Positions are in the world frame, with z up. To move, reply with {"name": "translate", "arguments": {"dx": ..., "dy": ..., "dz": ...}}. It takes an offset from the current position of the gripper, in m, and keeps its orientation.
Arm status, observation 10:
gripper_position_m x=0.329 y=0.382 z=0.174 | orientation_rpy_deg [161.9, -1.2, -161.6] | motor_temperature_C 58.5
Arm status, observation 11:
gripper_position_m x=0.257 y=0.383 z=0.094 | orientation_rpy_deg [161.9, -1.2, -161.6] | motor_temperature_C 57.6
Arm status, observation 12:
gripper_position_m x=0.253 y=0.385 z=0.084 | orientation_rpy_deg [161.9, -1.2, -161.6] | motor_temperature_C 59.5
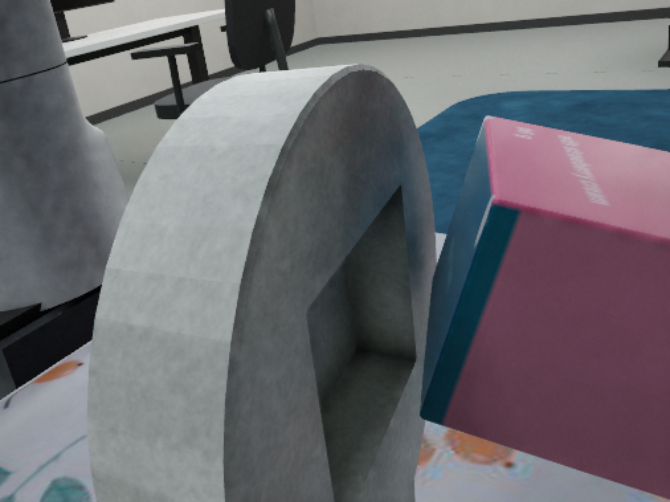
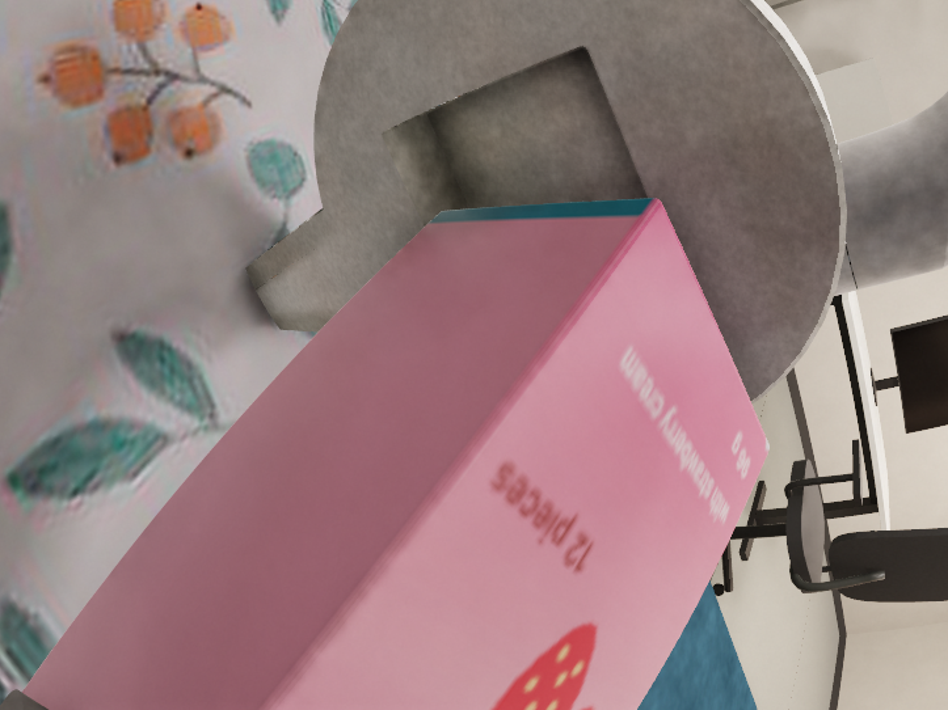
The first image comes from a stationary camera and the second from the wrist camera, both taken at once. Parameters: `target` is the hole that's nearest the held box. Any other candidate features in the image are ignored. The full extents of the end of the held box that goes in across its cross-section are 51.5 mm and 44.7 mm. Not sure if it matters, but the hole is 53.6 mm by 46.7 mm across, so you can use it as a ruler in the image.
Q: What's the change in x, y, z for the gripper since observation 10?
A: x=-0.076 y=0.003 z=-0.090

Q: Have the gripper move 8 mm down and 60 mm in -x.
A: {"name": "translate", "arguments": {"dx": -0.060, "dy": 0.000, "dz": -0.008}}
